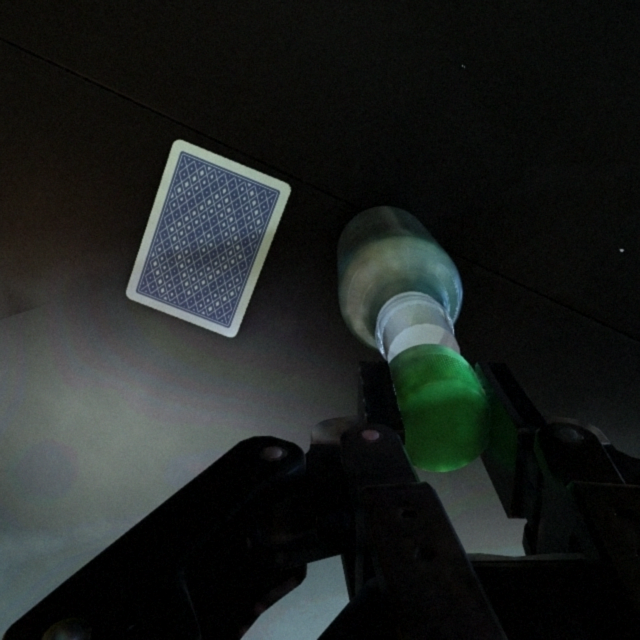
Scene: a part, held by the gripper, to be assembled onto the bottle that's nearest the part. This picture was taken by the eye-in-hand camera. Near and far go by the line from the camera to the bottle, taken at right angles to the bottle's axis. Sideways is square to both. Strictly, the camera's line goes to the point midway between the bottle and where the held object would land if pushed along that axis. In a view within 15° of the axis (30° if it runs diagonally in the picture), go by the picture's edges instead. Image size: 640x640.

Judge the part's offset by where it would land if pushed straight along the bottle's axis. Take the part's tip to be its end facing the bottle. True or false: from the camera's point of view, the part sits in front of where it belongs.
False
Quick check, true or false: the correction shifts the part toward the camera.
True
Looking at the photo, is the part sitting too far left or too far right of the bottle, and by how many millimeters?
Too far left, 1.9 mm
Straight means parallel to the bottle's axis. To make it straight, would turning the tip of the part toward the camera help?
No
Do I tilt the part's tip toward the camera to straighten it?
No.
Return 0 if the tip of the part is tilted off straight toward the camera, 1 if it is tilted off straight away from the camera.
0
